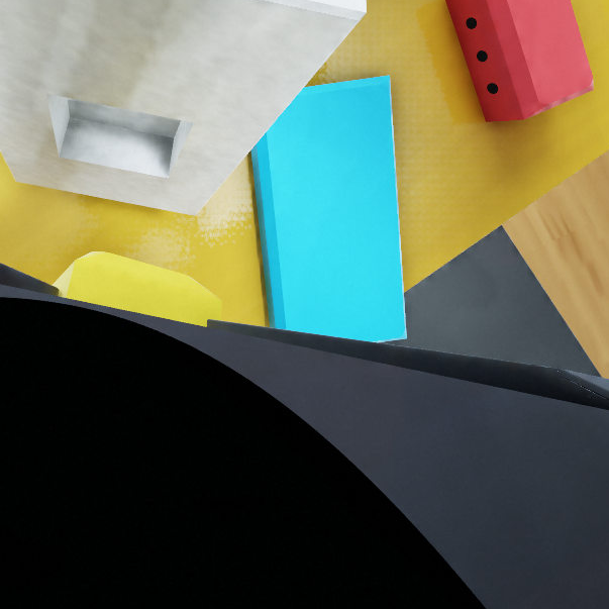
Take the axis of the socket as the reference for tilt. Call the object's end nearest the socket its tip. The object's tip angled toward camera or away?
away
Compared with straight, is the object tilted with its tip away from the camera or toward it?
It's tilted with its tip away from the camera.
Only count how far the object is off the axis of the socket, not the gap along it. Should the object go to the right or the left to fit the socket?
It should go to the left.
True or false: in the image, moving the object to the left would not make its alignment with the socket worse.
True
